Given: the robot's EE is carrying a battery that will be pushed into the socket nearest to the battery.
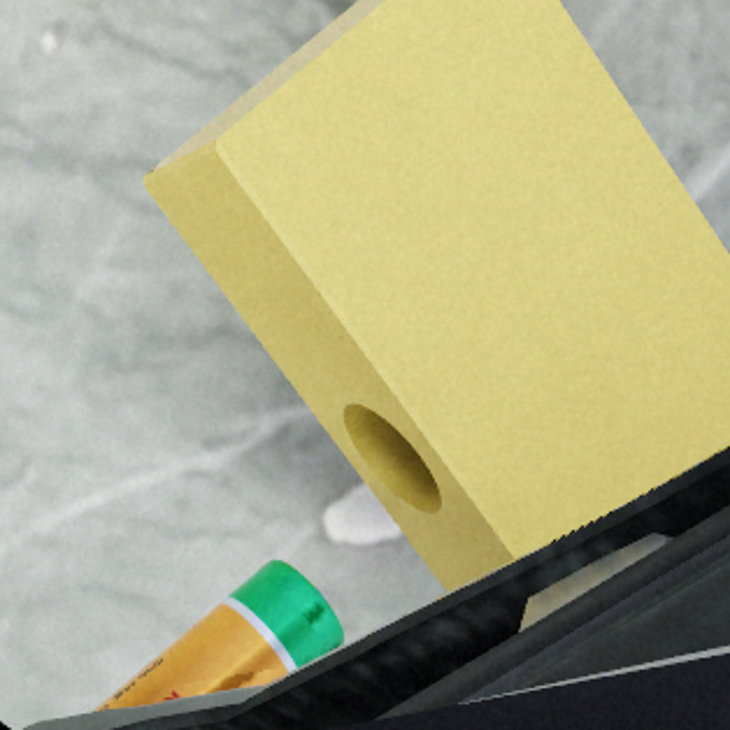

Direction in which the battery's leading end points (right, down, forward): [0.74, -0.64, 0.20]
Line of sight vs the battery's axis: 75 degrees
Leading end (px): (318, 592)
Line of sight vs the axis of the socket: 71 degrees
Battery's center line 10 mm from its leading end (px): (236, 663)
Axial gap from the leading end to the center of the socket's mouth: 16.3 mm
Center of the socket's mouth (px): (391, 458)
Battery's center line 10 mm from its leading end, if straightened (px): (237, 664)
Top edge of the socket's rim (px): (345, 406)
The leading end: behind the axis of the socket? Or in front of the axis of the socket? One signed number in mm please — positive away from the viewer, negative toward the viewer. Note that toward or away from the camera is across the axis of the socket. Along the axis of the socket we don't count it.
-8.0
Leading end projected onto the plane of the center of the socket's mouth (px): (447, 478)
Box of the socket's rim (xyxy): [343, 403, 441, 513]
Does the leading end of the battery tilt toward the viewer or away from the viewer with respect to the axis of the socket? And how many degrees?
Toward, 1 degree
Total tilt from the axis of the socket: 1 degree
